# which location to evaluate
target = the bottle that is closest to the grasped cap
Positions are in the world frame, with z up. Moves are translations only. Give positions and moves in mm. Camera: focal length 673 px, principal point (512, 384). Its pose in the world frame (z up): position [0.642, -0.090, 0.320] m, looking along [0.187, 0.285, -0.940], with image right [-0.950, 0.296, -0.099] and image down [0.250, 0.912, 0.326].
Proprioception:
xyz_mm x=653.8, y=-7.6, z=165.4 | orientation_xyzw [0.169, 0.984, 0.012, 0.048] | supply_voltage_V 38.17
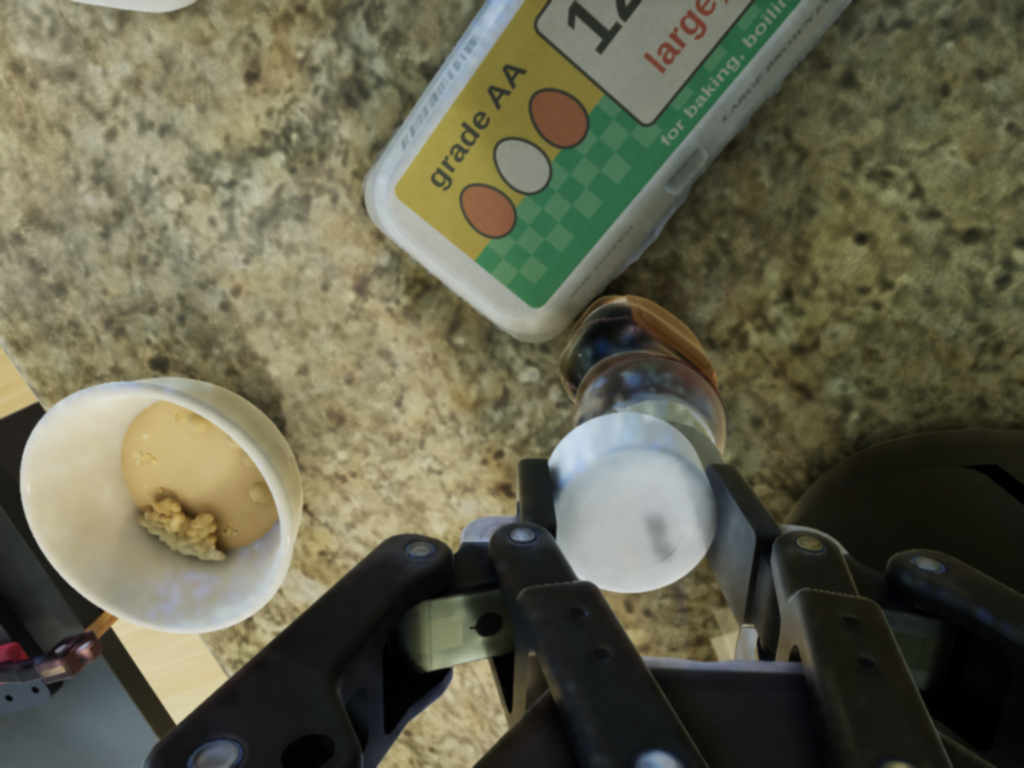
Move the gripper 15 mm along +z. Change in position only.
x=0.0, y=0.0, z=15.0
